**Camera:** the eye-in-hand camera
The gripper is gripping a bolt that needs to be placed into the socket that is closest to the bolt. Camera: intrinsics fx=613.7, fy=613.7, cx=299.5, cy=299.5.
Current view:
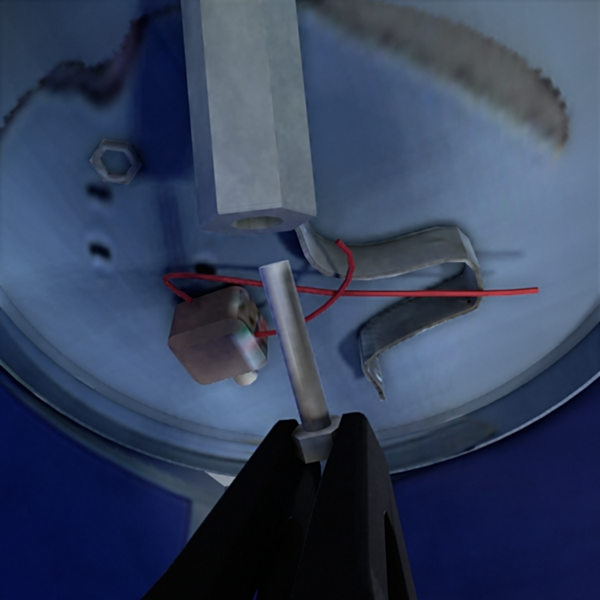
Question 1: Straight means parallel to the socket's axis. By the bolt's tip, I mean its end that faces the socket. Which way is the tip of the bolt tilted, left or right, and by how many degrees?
Left, 10 degrees
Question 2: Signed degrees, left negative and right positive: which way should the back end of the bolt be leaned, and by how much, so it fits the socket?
-10°
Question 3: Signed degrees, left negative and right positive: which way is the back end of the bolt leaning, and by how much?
+10°
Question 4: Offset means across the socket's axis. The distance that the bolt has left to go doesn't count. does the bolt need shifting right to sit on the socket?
no
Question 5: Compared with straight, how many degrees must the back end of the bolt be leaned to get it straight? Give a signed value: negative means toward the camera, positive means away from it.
-12°
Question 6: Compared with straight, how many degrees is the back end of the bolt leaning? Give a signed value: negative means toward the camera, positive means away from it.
+12°
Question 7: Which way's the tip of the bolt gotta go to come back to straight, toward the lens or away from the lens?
Away
